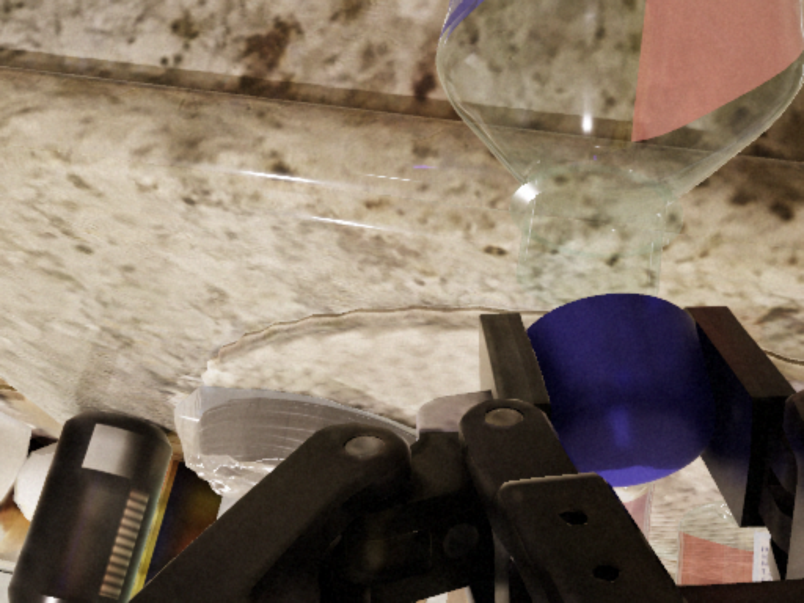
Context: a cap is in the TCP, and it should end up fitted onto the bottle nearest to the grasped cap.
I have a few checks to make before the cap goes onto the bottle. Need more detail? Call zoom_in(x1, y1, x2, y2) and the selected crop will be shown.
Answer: zoom_in(460, 210, 760, 510)
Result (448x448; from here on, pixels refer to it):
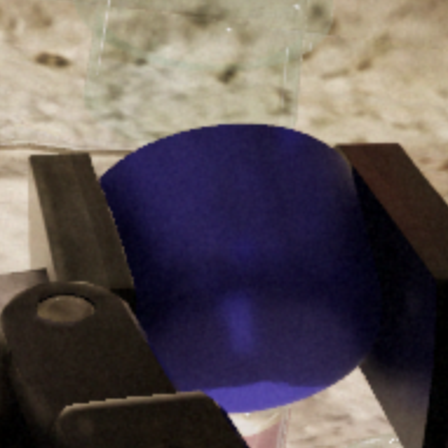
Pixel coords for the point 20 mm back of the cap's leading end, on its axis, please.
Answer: (245, 358)
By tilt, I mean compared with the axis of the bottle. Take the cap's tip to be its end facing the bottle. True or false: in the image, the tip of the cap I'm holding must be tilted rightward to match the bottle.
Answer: True
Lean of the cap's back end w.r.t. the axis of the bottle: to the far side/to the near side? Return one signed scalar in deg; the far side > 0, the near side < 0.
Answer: -15
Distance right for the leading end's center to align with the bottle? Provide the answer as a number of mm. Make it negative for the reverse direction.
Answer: -4.5
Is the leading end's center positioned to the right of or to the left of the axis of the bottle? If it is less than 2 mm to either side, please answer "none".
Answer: right
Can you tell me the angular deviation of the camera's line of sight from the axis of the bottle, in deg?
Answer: 64 deg
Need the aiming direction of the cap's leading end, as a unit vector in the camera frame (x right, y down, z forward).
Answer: [-0.02, -0.76, 0.64]
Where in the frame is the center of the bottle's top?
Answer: (188, 109)
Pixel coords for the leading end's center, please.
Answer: (216, 208)
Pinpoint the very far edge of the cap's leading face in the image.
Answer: (213, 283)
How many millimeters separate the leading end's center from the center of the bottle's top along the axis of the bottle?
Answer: 12.7 mm
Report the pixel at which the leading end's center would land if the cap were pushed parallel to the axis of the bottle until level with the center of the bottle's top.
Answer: (227, 110)
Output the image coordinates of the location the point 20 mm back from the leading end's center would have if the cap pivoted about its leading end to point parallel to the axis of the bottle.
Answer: (197, 375)
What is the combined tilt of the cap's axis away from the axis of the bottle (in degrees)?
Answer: 20 deg
